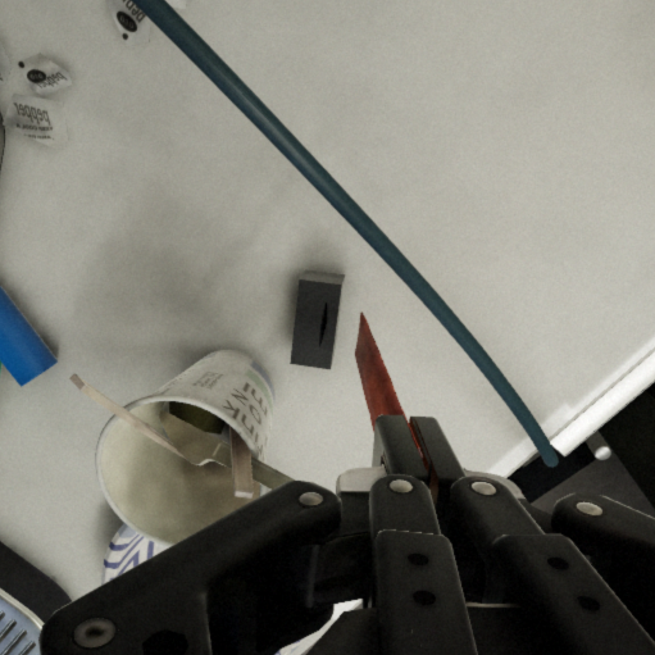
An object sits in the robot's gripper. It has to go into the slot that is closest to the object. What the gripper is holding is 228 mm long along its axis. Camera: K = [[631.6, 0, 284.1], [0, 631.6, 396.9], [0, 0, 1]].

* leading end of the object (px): (358, 333)
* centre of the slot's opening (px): (323, 325)
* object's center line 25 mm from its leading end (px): (361, 341)
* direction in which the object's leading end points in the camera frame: [0.06, -0.27, 0.96]
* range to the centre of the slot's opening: 36.9 cm
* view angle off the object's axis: 11 degrees
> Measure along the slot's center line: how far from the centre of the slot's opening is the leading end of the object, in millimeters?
Hard to tell from this far: probably 0 to 15 mm. A closer look would help.
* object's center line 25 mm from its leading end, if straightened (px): (356, 346)
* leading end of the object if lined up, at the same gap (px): (323, 326)
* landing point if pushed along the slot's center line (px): (358, 331)
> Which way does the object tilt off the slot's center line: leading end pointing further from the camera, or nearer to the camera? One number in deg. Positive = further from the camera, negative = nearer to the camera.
8
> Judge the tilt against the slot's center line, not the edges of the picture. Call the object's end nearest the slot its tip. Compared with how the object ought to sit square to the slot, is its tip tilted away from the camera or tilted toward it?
Away from the camera
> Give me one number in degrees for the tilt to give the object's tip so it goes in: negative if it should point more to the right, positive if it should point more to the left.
-4°
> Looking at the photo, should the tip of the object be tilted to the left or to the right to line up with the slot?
To the right.
